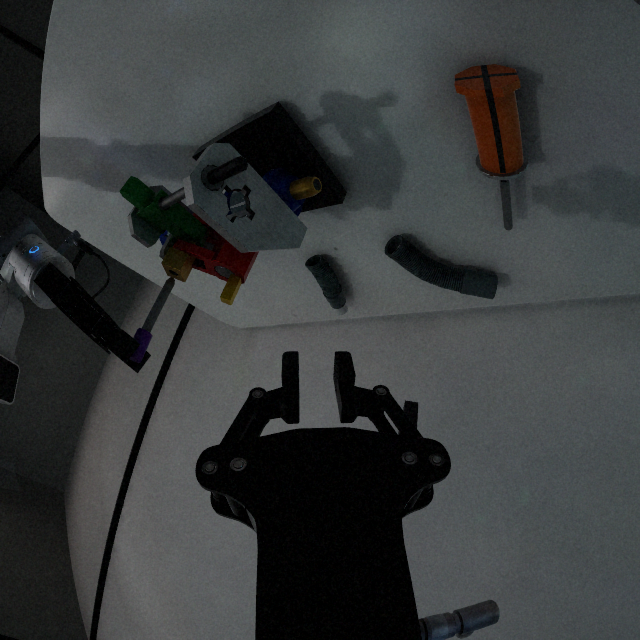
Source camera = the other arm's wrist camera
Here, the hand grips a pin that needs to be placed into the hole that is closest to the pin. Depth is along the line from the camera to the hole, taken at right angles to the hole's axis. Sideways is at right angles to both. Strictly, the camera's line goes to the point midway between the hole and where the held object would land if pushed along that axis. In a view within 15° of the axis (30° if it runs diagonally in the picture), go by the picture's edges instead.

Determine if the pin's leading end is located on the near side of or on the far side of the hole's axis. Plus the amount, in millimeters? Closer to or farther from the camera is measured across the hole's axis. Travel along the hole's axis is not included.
Hard to tell from this view: probably between 5.0 mm to the far side and 17.0 mm to the far side. I'd look again from closer, or from another side.
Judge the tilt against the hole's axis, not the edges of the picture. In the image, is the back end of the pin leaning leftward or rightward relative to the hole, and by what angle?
Leftward, 1.5°
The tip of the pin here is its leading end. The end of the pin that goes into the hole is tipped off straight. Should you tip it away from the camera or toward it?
toward
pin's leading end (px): (172, 278)
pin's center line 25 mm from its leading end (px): (159, 303)
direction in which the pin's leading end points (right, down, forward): [0.23, -0.85, 0.48]
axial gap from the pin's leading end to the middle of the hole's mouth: 1.9 mm
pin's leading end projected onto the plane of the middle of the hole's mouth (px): (173, 276)
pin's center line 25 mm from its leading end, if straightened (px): (159, 304)
